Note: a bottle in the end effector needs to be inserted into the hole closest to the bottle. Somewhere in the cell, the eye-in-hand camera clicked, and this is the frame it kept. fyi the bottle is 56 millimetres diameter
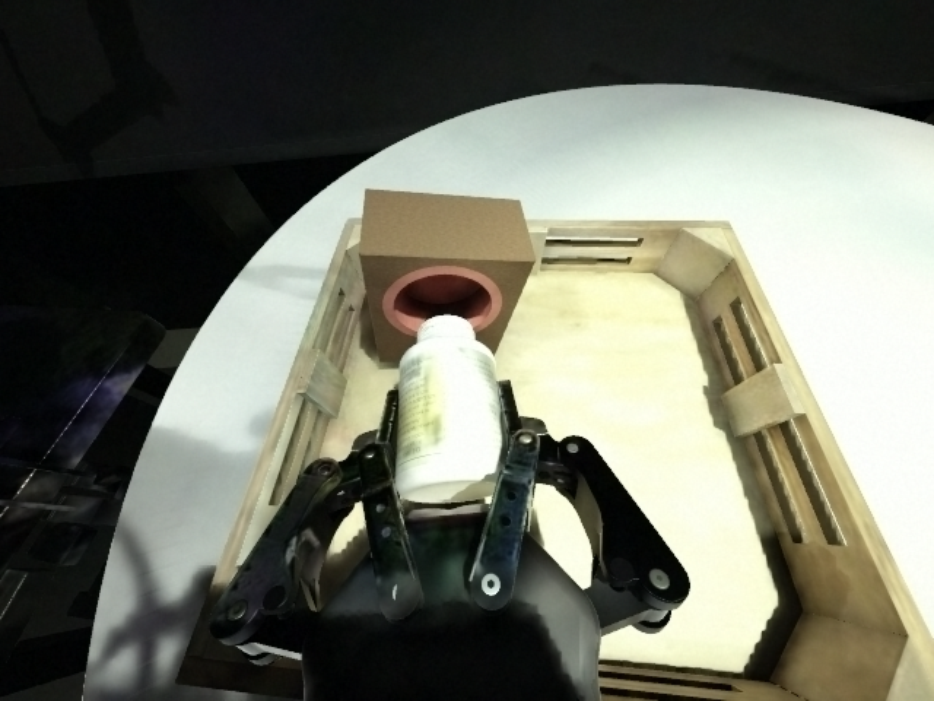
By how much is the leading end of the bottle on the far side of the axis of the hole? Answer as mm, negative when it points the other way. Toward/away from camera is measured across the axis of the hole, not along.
21.6

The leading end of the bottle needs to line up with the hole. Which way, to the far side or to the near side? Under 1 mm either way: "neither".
near side

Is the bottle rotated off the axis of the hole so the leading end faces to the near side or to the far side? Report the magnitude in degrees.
far side, 5°
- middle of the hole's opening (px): (443, 308)
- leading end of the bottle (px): (445, 332)
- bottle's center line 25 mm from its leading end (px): (447, 366)
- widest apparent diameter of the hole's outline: 99 px
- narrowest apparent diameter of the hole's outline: 60 px
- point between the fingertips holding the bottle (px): (450, 394)
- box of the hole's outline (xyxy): [393, 274, 491, 335]
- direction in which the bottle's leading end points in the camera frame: [-0.08, -0.82, 0.57]
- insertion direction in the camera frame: [-0.09, -0.86, 0.50]
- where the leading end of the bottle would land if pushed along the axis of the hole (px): (445, 329)
